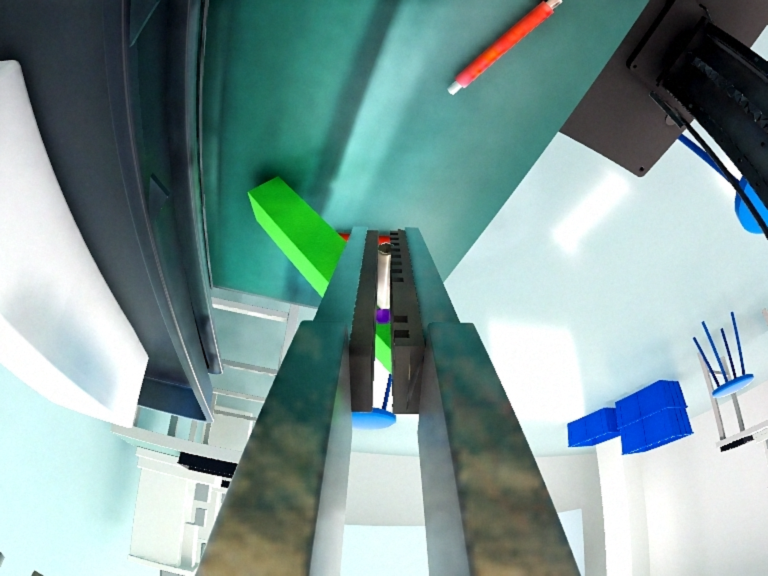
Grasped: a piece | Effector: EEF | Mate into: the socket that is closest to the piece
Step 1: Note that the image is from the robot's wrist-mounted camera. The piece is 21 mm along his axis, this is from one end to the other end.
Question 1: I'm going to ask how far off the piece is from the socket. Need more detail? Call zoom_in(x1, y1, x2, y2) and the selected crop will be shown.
zoom_in(320, 230, 500, 410)
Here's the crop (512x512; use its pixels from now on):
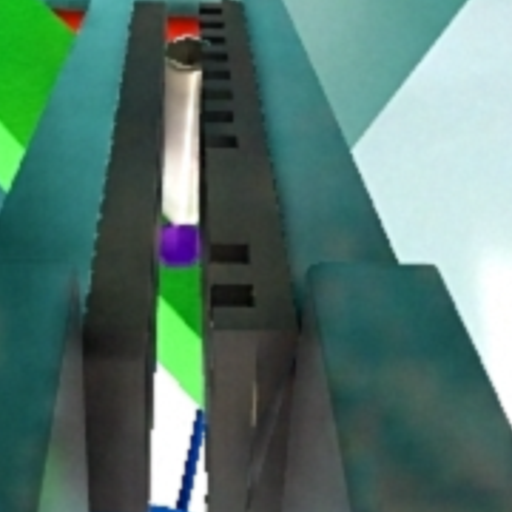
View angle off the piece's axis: 35°
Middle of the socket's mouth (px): (178, 244)
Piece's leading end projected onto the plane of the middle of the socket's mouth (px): (181, 282)
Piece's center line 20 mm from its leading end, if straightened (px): (188, 71)

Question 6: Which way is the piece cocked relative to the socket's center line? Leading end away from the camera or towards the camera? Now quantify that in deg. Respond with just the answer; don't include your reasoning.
Towards, 3°

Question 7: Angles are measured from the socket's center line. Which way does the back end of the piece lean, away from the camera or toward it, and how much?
Away from the camera, 3 degrees.
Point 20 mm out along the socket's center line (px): (181, 133)
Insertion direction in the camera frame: [-0.02, 0.57, 0.82]

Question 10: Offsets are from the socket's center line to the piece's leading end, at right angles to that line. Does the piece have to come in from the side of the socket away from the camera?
No

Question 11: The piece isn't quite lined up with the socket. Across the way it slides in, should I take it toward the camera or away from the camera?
away

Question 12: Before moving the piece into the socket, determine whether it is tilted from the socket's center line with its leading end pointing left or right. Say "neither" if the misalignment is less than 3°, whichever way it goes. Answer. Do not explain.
neither
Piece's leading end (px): (184, 208)
